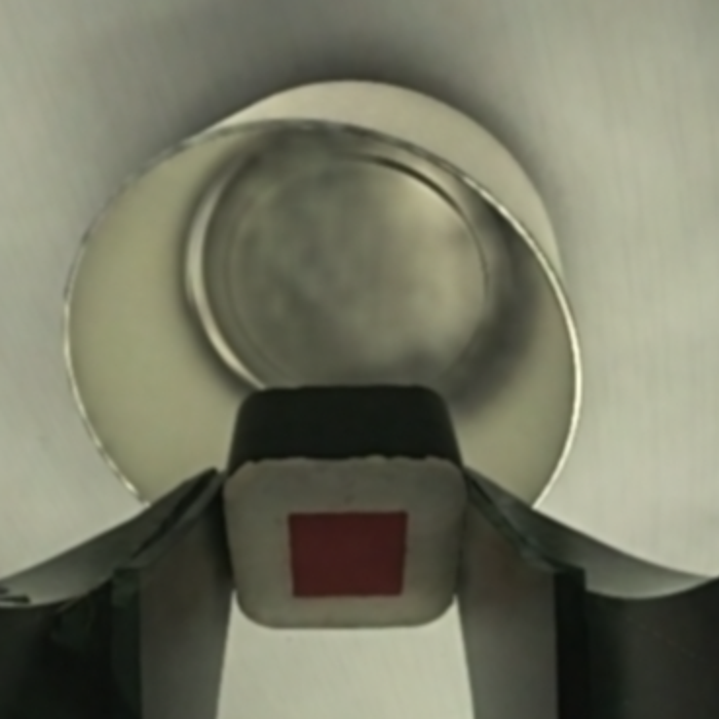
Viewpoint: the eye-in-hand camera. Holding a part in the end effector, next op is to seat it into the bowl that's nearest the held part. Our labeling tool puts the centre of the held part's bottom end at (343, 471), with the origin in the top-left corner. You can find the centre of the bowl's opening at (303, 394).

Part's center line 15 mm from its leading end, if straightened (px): (328, 518)
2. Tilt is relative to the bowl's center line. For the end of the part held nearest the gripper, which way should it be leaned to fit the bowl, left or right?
left
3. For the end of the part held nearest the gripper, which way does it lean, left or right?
right
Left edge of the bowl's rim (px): (67, 308)
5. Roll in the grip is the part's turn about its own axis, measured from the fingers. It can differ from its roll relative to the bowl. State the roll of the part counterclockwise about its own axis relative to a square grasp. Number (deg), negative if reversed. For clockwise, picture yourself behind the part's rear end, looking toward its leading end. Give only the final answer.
-1
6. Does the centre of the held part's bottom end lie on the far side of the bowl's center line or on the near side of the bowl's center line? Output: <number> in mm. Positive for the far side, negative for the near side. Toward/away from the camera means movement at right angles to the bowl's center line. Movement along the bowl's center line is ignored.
+8
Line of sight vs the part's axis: 37°
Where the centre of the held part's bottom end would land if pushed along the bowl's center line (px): (351, 446)
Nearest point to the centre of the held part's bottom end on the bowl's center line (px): (293, 417)
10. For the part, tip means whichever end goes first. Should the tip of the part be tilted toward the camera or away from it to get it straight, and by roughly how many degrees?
Toward the camera, 4°
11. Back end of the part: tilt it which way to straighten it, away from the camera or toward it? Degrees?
Away from the camera, 4°
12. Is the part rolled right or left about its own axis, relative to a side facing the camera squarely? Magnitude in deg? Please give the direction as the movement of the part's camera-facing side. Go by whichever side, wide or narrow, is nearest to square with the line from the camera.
1° right
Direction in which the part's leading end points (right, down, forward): [0.02, -0.56, 0.83]
